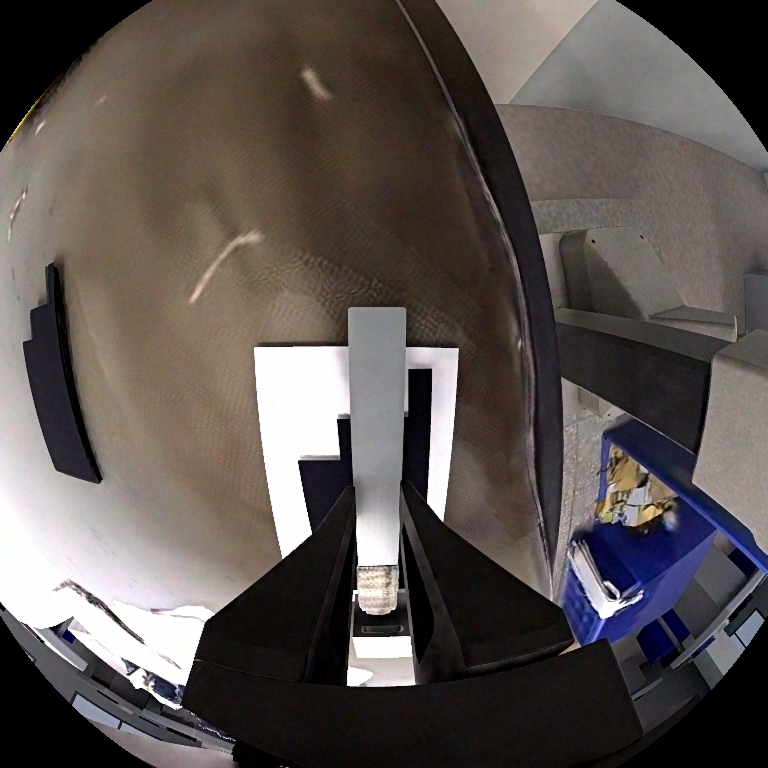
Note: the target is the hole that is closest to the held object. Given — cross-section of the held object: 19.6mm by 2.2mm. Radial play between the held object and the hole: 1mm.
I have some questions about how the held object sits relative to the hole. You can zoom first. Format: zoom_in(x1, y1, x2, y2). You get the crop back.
zoom_in(320, 520, 450, 650)
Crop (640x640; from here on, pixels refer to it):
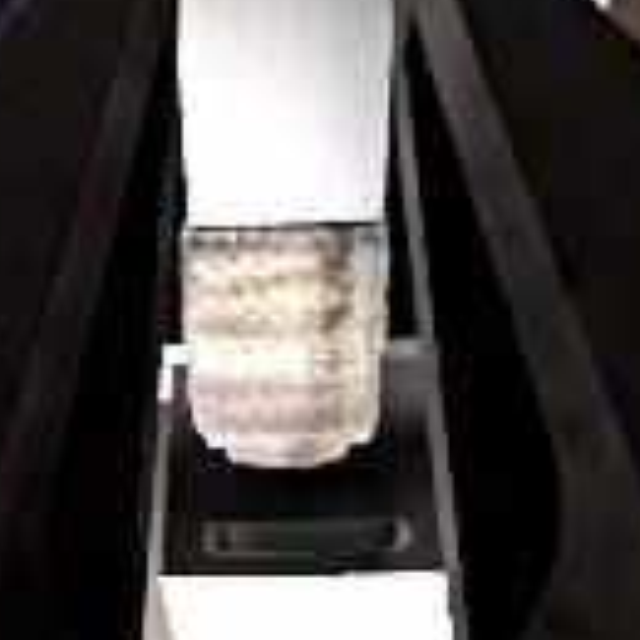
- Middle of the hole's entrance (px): (307, 537)
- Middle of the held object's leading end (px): (287, 459)
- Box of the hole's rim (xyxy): [212, 520, 402, 553]
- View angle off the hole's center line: 28 degrees
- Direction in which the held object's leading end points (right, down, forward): [-0.01, 0.96, 0.29]
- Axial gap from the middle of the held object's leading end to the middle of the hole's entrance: 16 mm
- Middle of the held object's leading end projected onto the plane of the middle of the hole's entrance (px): (292, 525)
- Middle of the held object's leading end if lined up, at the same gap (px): (303, 472)
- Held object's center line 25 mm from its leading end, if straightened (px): (278, 336)

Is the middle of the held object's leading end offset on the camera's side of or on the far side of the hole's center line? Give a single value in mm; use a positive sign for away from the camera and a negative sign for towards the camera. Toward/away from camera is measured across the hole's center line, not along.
2

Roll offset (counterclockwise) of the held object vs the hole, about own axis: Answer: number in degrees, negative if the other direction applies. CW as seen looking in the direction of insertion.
2

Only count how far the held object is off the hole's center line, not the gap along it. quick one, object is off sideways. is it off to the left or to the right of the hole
to the left

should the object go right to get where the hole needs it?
yes

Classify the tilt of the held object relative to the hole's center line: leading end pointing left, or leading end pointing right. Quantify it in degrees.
2 degrees left
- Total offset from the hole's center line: 2 mm
